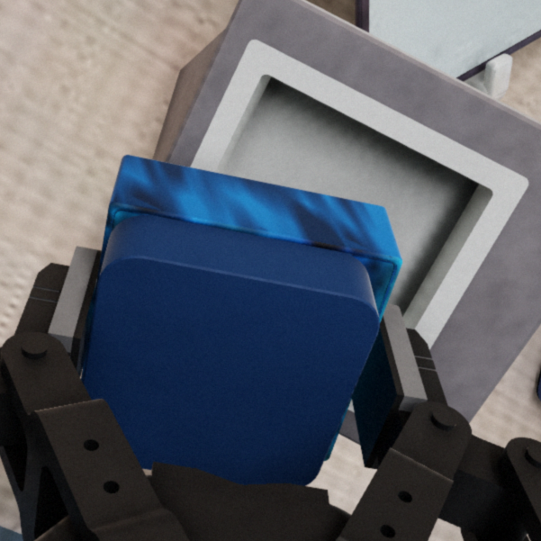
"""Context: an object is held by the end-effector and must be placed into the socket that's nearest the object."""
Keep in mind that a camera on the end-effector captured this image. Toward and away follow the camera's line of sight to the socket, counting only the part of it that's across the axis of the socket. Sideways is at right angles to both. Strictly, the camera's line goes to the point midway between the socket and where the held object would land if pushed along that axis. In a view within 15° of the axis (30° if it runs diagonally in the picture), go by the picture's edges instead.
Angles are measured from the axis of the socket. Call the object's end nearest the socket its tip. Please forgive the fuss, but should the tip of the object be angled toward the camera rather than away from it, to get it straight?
No

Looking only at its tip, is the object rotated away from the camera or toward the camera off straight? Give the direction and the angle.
Toward the camera, 12°

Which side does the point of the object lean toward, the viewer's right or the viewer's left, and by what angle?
The viewer's left, 15°

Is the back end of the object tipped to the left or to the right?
right

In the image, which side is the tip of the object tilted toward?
Left

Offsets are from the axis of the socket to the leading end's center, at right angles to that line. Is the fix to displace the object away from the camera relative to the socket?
No

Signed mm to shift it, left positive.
-16.7 mm

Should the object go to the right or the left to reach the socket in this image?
The right

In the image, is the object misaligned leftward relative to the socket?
Yes

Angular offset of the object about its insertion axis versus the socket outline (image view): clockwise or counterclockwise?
counterclockwise
